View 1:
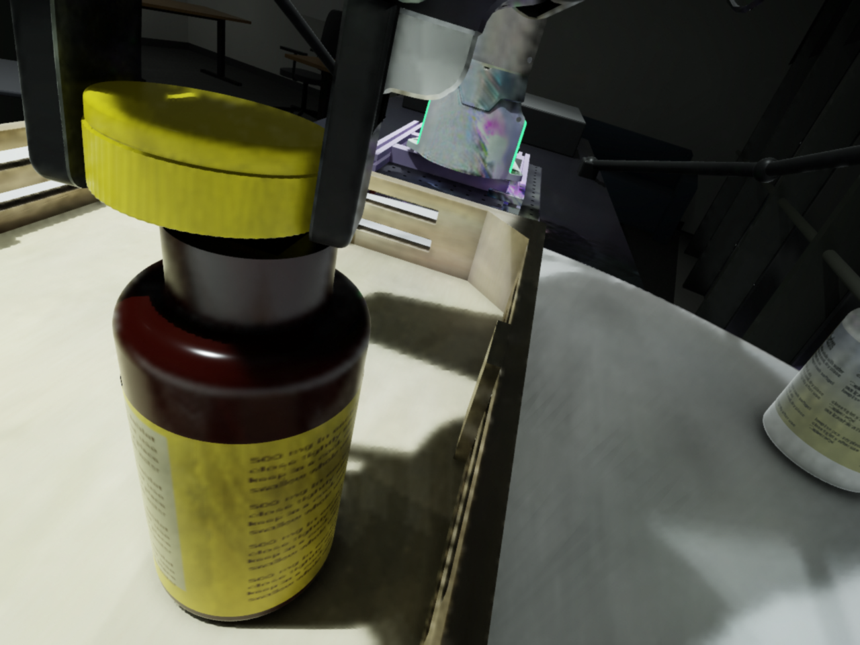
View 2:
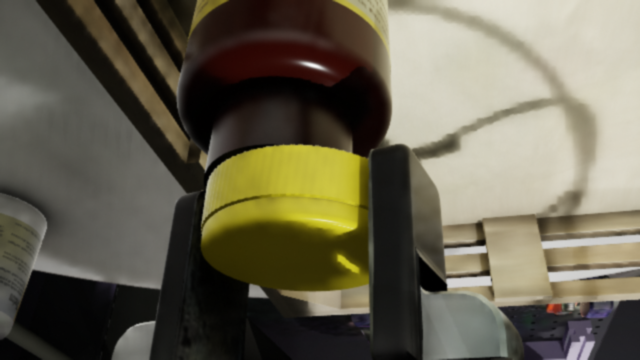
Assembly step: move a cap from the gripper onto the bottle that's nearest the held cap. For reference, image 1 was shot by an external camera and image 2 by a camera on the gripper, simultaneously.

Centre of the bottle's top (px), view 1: [254, 218]
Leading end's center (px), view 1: [219, 194]
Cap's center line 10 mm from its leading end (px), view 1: [221, 139]
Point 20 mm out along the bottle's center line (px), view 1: [256, 107]
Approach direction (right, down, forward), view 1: [-0.22, 0.81, 0.54]
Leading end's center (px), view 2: [304, 196]
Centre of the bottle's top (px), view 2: [278, 189]
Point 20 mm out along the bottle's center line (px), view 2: [270, 274]
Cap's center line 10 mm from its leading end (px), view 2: [301, 240]
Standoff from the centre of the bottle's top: 3 mm
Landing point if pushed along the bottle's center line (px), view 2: [305, 183]
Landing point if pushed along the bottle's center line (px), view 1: [220, 211]
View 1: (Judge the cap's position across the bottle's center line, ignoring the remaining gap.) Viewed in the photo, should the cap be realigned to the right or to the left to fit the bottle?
Right
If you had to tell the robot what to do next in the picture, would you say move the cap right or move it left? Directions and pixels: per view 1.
I'd say move it right.
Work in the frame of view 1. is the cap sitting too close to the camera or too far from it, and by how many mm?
too far from the camera, 2 mm
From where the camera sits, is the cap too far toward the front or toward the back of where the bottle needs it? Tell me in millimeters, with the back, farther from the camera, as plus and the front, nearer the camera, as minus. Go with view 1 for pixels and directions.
+2 mm
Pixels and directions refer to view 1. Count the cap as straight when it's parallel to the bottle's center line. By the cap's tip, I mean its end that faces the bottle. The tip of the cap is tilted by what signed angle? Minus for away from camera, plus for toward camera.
+3°
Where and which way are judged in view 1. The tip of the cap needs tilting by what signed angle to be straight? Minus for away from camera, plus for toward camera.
-3°
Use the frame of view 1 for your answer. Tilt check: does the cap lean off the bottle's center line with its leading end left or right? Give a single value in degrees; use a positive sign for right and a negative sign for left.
-3
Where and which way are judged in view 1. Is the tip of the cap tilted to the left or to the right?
The tip is tilted to the left.
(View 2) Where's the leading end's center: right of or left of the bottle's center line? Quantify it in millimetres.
6 mm right
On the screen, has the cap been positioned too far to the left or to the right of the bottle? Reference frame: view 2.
It has been positioned too far to the right.
